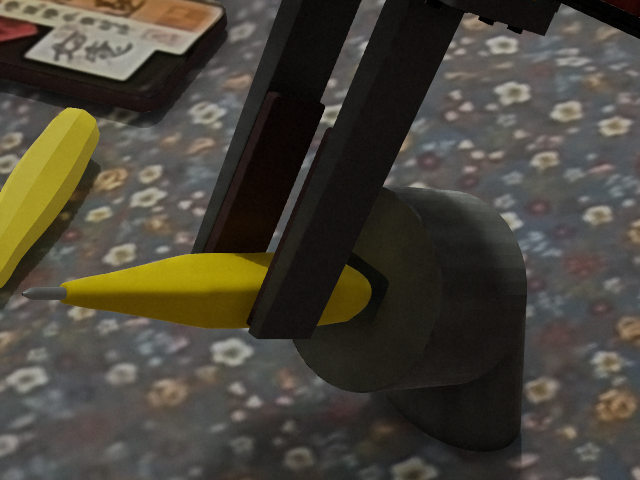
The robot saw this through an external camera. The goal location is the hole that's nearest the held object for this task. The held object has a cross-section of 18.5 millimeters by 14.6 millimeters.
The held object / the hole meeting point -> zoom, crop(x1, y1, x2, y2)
crop(210, 210, 440, 440)
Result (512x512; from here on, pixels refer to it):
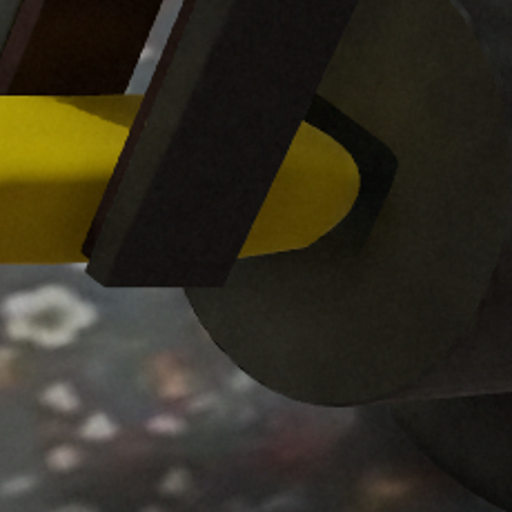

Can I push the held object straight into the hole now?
Yes. It's lined up and straight, so slide it straight in.

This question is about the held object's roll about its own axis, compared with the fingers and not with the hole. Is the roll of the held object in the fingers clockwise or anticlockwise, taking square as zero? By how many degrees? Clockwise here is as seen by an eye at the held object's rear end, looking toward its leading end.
Clockwise, 4°

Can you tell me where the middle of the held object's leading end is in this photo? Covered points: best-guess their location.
[320, 174]

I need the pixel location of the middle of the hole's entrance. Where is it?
[326, 173]

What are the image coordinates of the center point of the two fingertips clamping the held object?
[82, 213]

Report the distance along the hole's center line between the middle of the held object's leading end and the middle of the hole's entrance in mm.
1.3 mm

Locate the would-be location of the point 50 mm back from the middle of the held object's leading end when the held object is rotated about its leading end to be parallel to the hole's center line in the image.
[34, 175]

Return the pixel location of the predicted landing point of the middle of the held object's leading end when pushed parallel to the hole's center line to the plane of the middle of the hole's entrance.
[326, 174]

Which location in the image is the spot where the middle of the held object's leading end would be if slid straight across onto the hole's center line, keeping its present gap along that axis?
[319, 173]

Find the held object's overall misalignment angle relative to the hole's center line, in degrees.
1°
